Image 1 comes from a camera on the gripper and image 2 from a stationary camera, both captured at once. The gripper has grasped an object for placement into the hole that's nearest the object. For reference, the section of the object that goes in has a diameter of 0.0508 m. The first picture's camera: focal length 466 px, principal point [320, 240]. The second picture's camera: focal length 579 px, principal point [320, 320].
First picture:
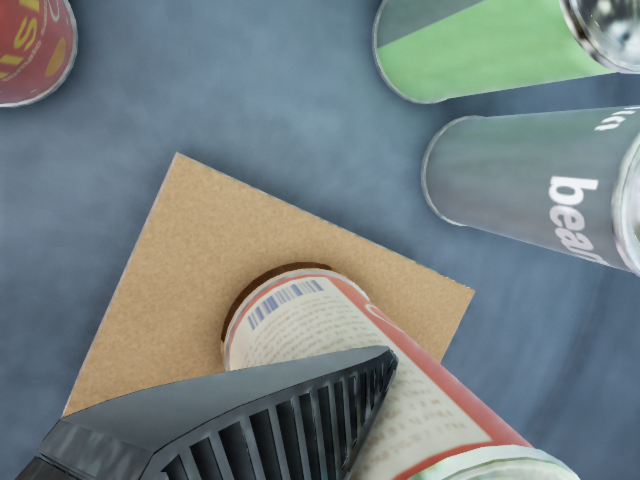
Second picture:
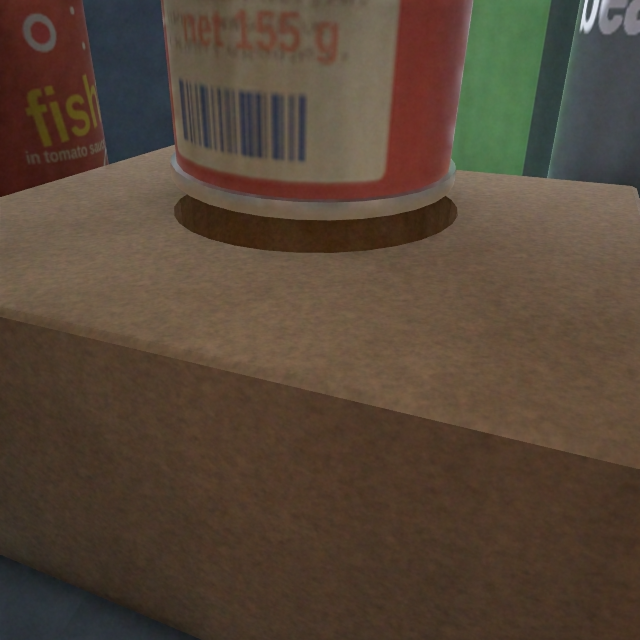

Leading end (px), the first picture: [303, 343]
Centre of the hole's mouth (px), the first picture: [300, 337]
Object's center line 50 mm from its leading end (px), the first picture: [366, 443]
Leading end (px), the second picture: [313, 171]
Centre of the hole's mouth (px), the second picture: [315, 203]
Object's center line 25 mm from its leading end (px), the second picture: [316, 18]
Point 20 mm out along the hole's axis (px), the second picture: [316, 89]
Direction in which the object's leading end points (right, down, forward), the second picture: [-0.03, 0.86, 0.51]
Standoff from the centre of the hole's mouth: 5.8 mm
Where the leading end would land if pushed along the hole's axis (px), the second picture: [313, 202]
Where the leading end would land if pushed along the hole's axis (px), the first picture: [298, 336]

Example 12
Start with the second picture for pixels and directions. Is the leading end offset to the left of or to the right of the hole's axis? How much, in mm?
Left, 0.5 mm

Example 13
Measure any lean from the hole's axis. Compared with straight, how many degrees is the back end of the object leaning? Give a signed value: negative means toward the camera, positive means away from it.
-3°

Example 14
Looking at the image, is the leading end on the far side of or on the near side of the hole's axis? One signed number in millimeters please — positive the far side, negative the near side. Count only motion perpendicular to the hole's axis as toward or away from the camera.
0.6
